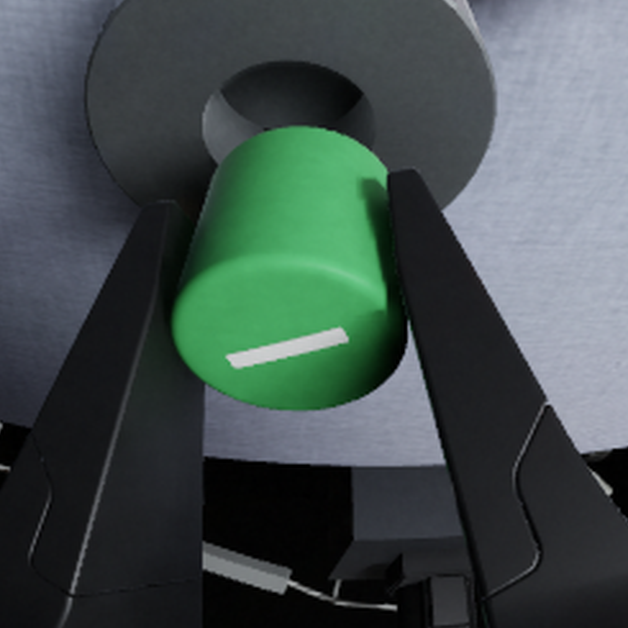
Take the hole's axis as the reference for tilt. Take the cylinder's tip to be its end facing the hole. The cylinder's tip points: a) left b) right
b
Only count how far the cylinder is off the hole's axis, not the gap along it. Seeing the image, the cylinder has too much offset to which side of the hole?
The right
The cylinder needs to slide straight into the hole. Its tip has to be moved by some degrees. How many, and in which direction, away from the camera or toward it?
9.1 degrees, toward the camera.
